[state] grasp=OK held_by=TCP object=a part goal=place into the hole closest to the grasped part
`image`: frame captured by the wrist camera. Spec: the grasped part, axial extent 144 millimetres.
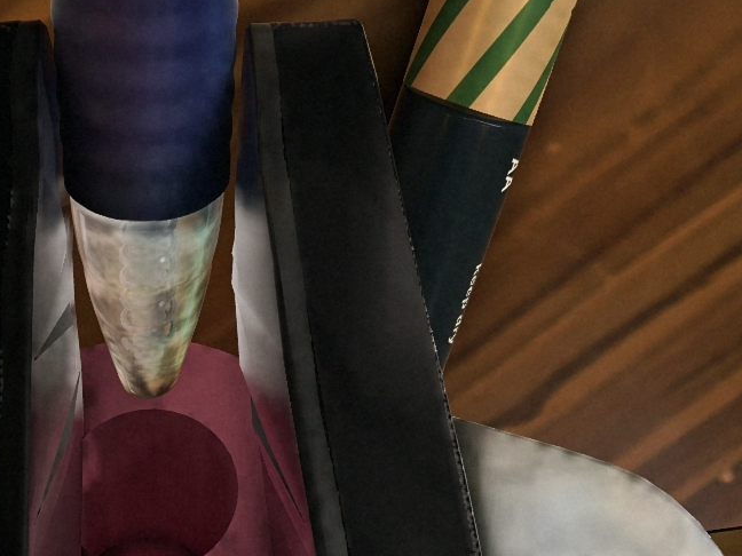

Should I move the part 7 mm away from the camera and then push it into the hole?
Not yet. That move goes the wrong way. Swing the part's tail end 5 degrees toward the camera, pivoting on its leading end. Shift the part 7 mm toward the camera. Then slide it straight in.

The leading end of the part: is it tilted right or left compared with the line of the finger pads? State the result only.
Left
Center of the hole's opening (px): (150,486)
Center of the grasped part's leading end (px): (149,382)
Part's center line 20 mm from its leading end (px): (146,157)
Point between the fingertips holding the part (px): (147,125)
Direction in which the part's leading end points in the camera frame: [0.00, 0.85, 0.53]
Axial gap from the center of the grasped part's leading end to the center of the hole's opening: 3 mm
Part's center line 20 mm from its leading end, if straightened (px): (154,174)
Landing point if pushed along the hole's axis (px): (149,405)
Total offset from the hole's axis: 7 mm
